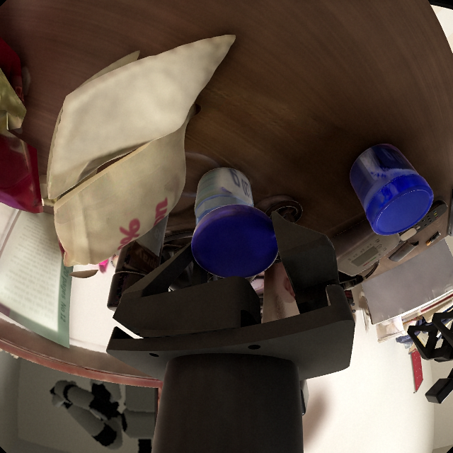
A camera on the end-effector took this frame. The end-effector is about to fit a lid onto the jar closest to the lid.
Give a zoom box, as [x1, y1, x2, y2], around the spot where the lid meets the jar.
[140, 120, 350, 330]
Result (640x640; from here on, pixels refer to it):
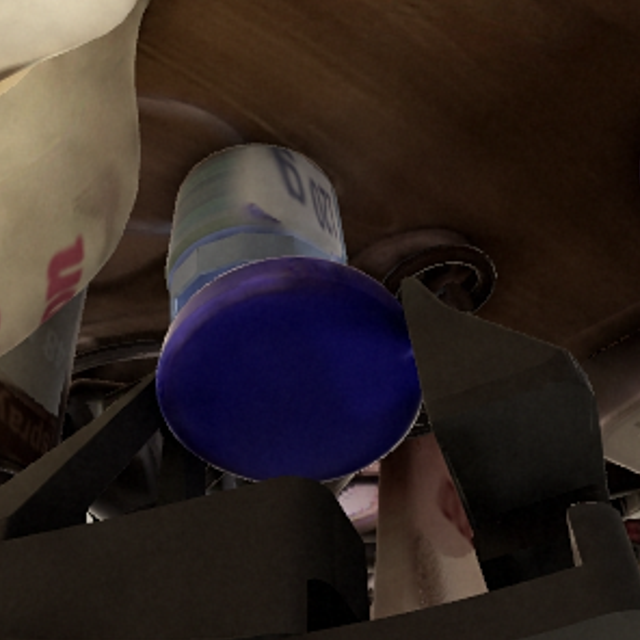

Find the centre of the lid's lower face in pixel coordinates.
(293, 362)

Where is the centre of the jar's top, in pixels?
(257, 319)

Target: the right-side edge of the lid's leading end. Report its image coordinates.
(417, 363)

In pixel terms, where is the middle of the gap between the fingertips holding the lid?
(293, 340)

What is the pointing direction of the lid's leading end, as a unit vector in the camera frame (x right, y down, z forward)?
[0.05, -0.57, 0.82]

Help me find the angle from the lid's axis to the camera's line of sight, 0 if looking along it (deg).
37.8 degrees

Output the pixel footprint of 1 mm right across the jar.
3.4

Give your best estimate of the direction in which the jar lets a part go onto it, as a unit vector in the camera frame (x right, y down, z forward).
[-0.01, -0.80, 0.60]

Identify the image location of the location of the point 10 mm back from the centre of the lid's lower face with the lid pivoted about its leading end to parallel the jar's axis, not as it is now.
(294, 400)

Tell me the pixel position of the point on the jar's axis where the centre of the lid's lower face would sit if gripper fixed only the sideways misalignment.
(258, 423)

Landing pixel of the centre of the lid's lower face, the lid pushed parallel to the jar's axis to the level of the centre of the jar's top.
(288, 252)

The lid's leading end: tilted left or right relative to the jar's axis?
Right

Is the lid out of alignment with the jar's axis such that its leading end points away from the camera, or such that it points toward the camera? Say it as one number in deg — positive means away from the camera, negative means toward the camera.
+18.8

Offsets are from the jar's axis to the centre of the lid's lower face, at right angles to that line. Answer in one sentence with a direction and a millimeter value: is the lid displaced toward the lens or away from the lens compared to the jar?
It is displaced 29 mm toward the lens.

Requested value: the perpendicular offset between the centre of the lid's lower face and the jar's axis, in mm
30 mm
